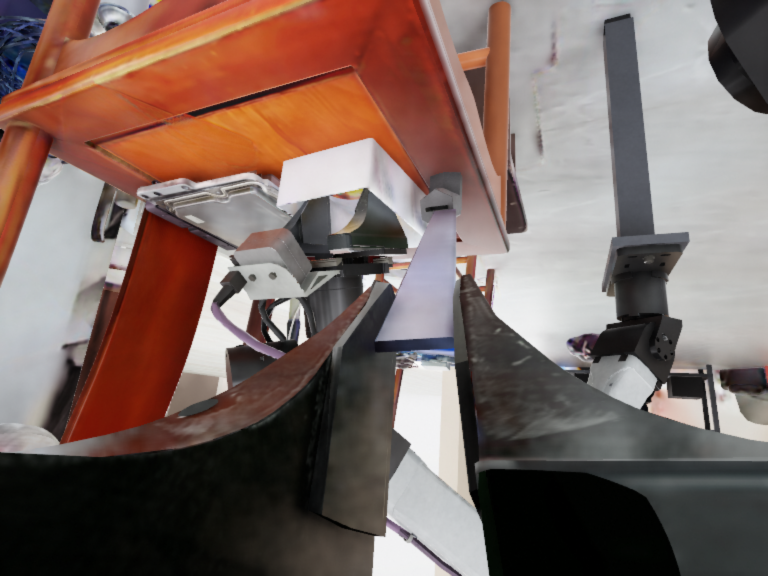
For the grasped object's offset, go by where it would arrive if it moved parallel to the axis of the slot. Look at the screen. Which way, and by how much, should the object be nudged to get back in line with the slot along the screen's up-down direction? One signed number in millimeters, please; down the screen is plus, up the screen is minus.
-2.3 mm
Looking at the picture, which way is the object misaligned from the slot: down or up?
Down
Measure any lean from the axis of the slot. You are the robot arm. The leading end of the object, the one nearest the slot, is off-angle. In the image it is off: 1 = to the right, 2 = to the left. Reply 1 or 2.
2
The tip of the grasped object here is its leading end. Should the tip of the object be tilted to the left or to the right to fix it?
The tip should be tilted to the right.
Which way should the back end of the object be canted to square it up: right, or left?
It should be canted left.
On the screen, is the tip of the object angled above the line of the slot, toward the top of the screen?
Yes
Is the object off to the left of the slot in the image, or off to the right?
It's off to the right.
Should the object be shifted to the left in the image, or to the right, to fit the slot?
It should be shifted to the left.
